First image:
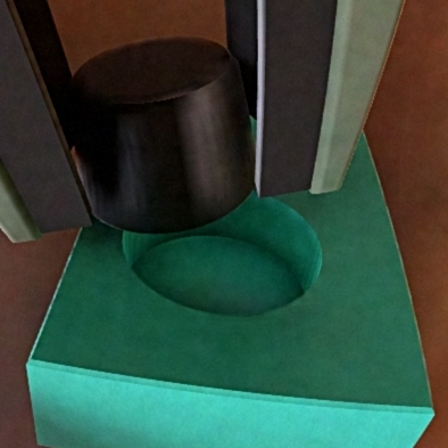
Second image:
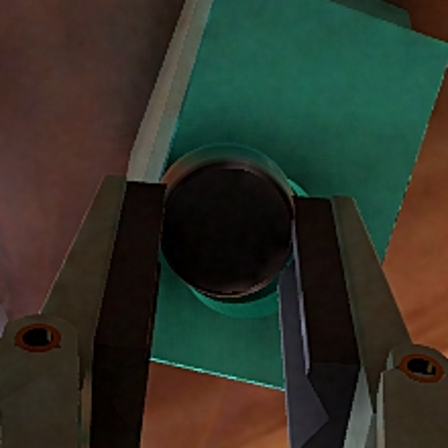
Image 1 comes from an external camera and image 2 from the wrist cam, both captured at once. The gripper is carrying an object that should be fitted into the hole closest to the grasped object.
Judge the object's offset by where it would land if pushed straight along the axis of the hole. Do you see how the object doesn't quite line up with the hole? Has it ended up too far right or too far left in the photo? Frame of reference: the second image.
It's ended up too far left.

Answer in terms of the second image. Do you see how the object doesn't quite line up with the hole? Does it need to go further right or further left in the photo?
It needs to go further right.

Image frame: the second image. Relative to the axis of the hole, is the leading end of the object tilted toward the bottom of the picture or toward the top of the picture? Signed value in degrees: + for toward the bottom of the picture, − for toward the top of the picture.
+1

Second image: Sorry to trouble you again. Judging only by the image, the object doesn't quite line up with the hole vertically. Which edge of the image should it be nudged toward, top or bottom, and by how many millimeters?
Bottom, 8.4 mm

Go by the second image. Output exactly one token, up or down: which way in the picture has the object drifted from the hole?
up

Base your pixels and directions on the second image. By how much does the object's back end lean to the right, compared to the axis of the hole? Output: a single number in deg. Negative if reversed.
-11

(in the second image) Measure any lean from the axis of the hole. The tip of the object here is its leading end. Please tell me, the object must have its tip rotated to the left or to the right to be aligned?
To the left.
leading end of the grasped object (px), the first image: (169, 177)
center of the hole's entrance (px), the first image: (223, 241)
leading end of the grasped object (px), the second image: (224, 213)
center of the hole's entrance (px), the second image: (252, 245)
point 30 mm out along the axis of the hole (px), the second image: (292, 278)
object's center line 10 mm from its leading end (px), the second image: (226, 221)
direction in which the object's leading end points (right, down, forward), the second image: [-0.05, -0.15, 0.99]
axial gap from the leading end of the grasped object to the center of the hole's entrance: 7.1 mm
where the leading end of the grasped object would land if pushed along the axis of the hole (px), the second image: (217, 207)
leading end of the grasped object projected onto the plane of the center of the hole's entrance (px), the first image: (167, 213)

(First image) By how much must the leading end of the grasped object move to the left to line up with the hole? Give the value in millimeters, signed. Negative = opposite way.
-9.6

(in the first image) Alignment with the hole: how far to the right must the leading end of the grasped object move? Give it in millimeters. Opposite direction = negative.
+9.6
